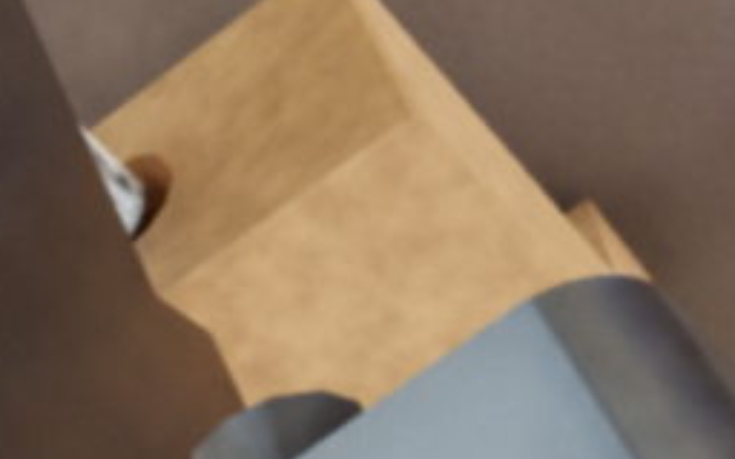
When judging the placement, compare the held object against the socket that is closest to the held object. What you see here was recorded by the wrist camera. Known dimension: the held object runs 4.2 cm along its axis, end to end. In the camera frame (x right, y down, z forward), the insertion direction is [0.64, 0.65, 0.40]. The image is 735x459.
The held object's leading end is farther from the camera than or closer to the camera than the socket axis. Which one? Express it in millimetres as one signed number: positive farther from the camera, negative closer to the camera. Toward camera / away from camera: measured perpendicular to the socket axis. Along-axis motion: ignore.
-2.7
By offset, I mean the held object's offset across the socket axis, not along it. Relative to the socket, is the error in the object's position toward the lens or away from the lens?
Toward the lens
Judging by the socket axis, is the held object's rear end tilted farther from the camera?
Yes
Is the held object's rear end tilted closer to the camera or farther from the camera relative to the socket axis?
Farther
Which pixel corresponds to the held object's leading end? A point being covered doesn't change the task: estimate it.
(100, 234)
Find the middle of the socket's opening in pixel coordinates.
(117, 208)
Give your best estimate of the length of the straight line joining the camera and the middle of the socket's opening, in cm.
11.2 cm
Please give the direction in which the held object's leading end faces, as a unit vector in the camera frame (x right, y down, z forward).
[0.67, 0.67, 0.31]
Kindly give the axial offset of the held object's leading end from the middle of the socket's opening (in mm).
1.2 mm
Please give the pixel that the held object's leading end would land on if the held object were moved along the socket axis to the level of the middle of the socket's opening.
(110, 244)
